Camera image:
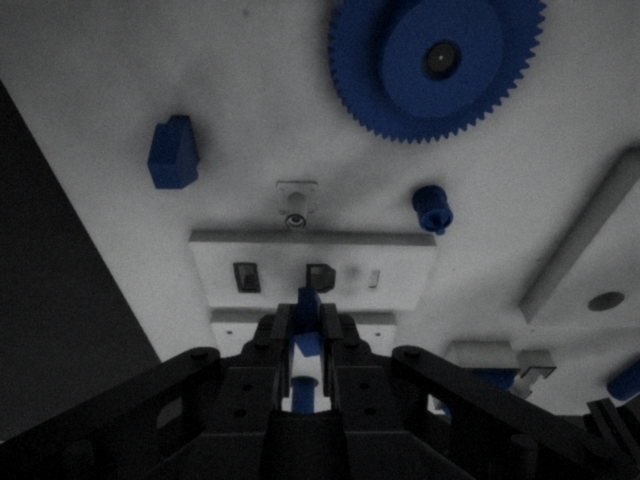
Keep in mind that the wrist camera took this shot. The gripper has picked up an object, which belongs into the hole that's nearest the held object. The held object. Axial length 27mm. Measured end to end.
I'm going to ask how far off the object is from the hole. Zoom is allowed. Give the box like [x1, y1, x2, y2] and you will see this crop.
[210, 240, 360, 390]
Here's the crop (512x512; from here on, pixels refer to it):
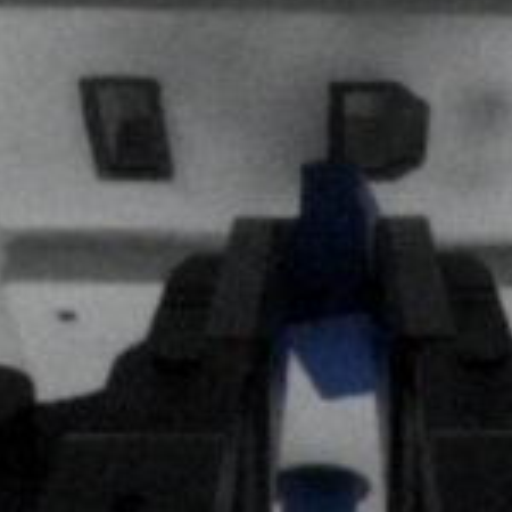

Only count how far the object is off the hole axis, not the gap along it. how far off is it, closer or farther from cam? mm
farther, 3.6 mm

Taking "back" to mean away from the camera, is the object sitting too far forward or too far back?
too far back

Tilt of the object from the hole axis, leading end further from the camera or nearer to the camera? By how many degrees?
2 degrees nearer

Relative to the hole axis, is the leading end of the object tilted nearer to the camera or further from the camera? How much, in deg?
2 degrees nearer
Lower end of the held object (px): [343, 192]
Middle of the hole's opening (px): [377, 134]
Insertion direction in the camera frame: [0.00, -0.69, 0.72]
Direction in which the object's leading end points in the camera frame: [-0.02, -0.72, 0.70]
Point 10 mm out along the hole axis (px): [377, 188]

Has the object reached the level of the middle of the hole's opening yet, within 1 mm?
No
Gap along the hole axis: 8.0 mm
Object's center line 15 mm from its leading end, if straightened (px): [342, 279]
